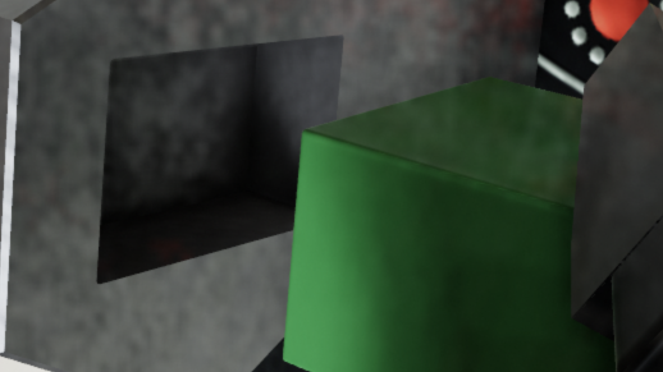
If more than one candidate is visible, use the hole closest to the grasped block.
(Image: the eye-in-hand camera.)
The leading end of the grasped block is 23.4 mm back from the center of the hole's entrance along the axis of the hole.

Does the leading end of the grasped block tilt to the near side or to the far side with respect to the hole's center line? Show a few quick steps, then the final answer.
If it were straight, the grasped block would be seen about 54° from end-on
It's seen about 59° from end-on
Its tail end leans 59 - 54 = 5° to the far side, so its leading end points to the near side
Final answer: Near side
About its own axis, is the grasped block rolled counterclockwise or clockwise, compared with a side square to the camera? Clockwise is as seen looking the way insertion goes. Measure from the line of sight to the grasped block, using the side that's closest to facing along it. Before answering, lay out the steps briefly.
Across its leading end, its midline runs from [384, 307] to [405, 98]
Square to the camera, that would run from [359, 312] to [428, 100]
So it's rolled about 23° counterclockwise
Final answer: Counterclockwise
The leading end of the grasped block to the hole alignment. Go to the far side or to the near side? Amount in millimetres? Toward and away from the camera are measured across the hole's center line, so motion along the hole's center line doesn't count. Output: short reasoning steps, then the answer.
Leading end at [394, 205], hole at [230, 149]
Gap along the axis ≈ 23.4 mm
Pushed straight in, it lands at [252, 157]
Its miss has a component of 23.2 px to the far side
Scale that way ≈ 5.51 px/mm
Offset = 23.2 / 5.51 = 4.2 mm
Final answer: Near side, 4.2 mm
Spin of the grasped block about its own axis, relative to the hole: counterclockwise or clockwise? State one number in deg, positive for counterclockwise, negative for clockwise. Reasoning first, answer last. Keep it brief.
Across its leading end, its midline runs from [384, 307] to [405, 98]
Matched to the hole, that would run from [382, 308] to [406, 98]
So it's rolled about 2° counterclockwise
Final answer: 2
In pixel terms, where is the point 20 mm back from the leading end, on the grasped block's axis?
[545, 253]
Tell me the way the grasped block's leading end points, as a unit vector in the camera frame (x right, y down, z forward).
[-0.85, -0.19, 0.49]
